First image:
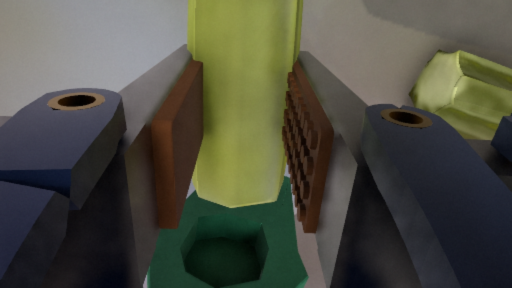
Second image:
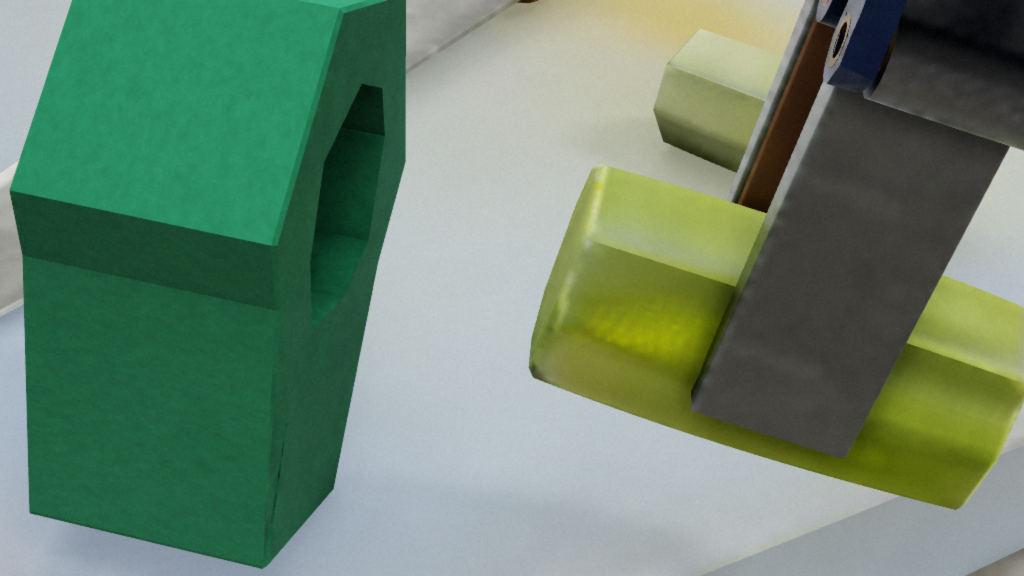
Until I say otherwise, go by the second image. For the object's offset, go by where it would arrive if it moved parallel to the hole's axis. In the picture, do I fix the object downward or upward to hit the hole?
Fix it upward in the picture.
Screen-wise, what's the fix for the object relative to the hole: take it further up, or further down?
Take it further up on the screen.
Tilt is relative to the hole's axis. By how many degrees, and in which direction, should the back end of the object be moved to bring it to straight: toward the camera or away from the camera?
12°, toward the camera
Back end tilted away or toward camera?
away
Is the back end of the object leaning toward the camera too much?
No
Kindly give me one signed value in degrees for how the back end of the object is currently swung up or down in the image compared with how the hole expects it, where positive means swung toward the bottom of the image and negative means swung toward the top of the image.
+8°
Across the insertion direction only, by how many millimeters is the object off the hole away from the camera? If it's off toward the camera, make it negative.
+1 mm
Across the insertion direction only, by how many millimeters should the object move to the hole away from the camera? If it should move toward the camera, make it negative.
-1 mm
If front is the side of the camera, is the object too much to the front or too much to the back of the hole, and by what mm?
Too much to the back, 1 mm.
